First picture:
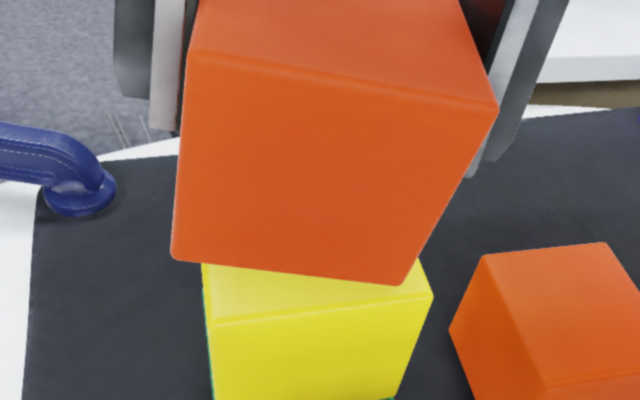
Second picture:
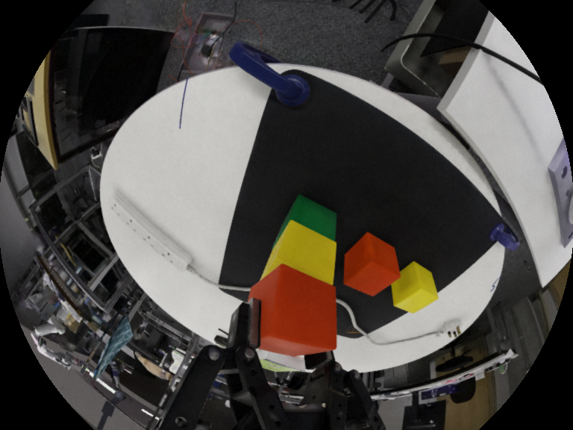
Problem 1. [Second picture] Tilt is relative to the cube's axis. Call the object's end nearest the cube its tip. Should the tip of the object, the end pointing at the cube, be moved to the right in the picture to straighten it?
Yes
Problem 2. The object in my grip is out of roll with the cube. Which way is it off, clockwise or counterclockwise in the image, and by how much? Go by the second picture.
Clockwise, by 11°.
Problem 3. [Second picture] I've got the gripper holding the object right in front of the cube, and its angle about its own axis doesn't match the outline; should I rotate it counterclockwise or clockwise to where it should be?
Rotate it 11° counterclockwise.
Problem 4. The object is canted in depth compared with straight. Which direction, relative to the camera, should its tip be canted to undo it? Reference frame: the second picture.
Away from the camera
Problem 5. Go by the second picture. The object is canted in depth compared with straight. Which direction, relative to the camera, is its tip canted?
Toward the camera
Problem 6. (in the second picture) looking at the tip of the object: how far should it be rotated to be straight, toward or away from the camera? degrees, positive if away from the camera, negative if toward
+4°
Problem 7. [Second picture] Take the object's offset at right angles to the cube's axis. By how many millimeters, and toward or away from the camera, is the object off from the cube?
6.8 mm toward the camera.
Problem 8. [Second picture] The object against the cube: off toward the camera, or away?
toward the camera
